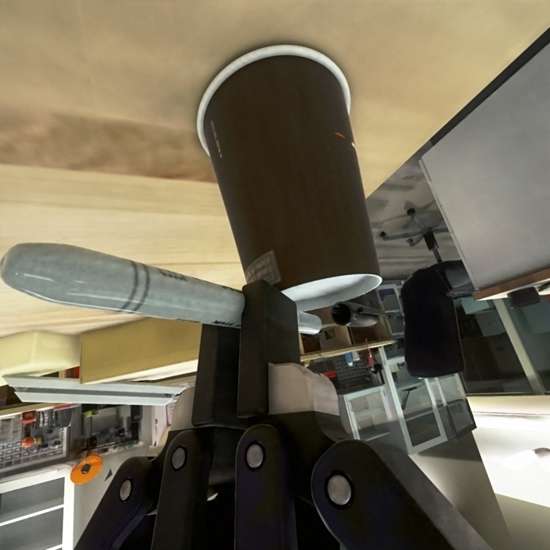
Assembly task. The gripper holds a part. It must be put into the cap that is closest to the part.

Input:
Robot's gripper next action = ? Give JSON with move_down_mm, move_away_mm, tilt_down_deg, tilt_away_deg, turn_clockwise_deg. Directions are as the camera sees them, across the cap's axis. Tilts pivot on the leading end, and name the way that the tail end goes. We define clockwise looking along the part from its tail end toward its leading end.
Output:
{"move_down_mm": -6.6, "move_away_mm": -4.3, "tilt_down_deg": 4, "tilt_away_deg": 6, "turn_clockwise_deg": 0}

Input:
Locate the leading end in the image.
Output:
(313, 324)

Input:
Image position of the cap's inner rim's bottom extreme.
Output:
(340, 323)

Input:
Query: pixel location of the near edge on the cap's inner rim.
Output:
(350, 314)

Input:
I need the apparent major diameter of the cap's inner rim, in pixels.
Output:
20

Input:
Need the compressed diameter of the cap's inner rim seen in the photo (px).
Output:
18

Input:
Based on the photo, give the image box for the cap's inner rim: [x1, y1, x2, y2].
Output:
[332, 303, 350, 323]

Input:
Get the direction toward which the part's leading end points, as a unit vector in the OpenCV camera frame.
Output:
[0.52, 0.22, 0.82]

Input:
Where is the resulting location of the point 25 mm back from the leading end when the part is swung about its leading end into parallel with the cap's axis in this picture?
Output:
(281, 323)

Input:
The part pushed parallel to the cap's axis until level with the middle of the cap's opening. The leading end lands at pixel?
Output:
(333, 325)

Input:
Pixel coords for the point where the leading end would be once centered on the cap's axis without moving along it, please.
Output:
(321, 310)
